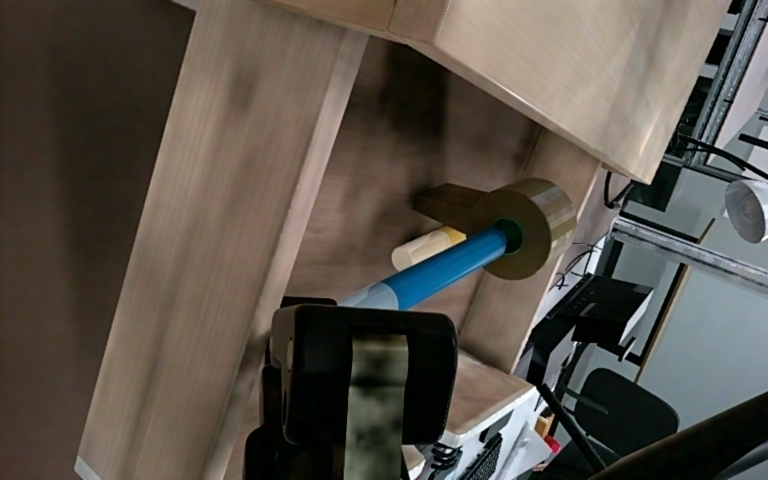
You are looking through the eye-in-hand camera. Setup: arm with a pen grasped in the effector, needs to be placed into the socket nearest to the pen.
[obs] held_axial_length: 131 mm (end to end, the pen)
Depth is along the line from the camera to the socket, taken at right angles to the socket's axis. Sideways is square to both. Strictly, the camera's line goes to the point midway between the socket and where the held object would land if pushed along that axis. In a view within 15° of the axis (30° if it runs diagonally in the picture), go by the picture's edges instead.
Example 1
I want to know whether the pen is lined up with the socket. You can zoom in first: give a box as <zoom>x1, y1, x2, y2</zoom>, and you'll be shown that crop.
<zoom>410, 190, 550, 330</zoom>
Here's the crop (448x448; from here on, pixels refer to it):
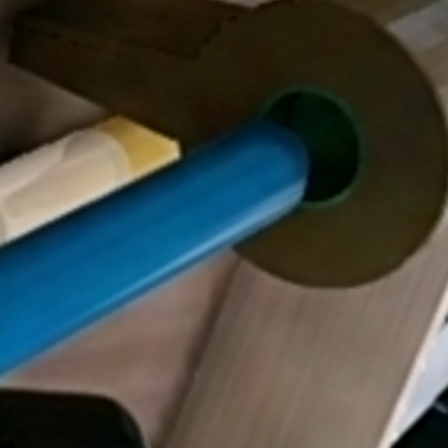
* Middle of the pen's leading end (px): (274, 162)
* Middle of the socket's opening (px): (307, 146)
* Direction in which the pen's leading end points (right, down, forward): [0.61, -0.25, 0.75]
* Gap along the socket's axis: 2.8 mm
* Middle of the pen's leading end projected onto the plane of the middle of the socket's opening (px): (282, 157)
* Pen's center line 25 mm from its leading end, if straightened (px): (197, 205)
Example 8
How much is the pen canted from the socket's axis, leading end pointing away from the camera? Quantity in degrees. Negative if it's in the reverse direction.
-1
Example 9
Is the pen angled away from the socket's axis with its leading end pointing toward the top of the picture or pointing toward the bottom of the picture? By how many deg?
1 deg down
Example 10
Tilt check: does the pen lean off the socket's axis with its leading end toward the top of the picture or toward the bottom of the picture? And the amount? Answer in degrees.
1 deg down
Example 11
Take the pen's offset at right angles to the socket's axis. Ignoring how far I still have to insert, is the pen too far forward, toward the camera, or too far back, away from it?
It's too far back.
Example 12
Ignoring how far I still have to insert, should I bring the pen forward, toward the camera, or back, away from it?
I should bring it forward.
